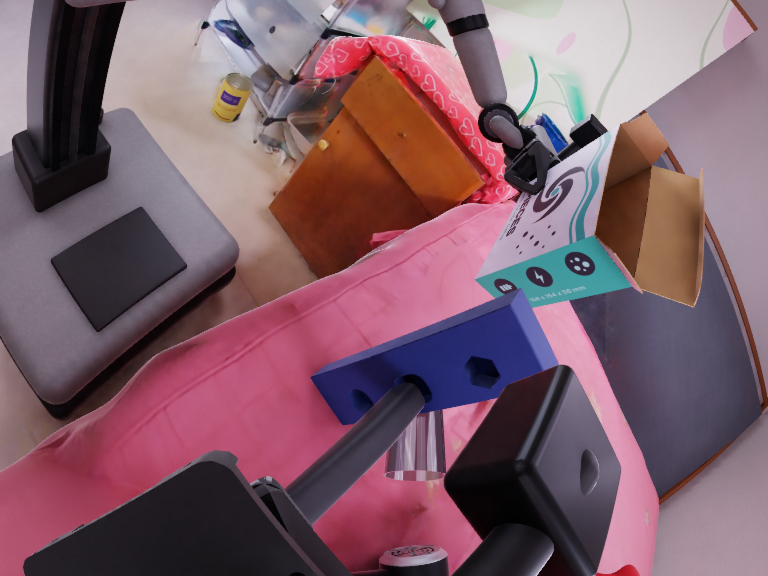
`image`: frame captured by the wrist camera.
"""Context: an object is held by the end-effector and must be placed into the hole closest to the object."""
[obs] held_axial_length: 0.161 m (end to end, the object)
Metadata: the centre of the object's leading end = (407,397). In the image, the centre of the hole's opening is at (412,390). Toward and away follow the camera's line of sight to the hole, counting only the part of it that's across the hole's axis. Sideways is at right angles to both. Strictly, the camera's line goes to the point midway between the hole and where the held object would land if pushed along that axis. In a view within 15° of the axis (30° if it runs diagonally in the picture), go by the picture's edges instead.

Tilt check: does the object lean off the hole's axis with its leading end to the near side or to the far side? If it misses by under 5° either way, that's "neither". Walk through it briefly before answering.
If it were straight, the object would be seen about 50° from end-on
It's seen about 42° from end-on
Its rear end leans 50 - 42 = 8° to the near side, so its leading end points to the far side
Answer: Far side
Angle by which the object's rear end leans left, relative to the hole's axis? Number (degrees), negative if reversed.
0
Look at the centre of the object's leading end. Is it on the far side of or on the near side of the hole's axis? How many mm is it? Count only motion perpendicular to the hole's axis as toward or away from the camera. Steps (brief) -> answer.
Leading end at (407,397), hole at (412,390)
Gap along the axis ≈ 3.6 mm
Pushed straight in, it lands at (410,394)
Its miss has a component of 4.5 px to the far side
Scale that way ≈ 0.99 px/mm
Offset = 4.5 / 0.99 = 4.5 mm
Answer: Far side, 4.5 mm
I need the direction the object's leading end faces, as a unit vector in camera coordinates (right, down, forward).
[0.49, -0.28, 0.83]
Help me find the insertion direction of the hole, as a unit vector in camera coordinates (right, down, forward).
[0.55, -0.38, 0.74]
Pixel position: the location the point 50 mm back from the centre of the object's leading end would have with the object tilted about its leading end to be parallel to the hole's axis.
(362,446)
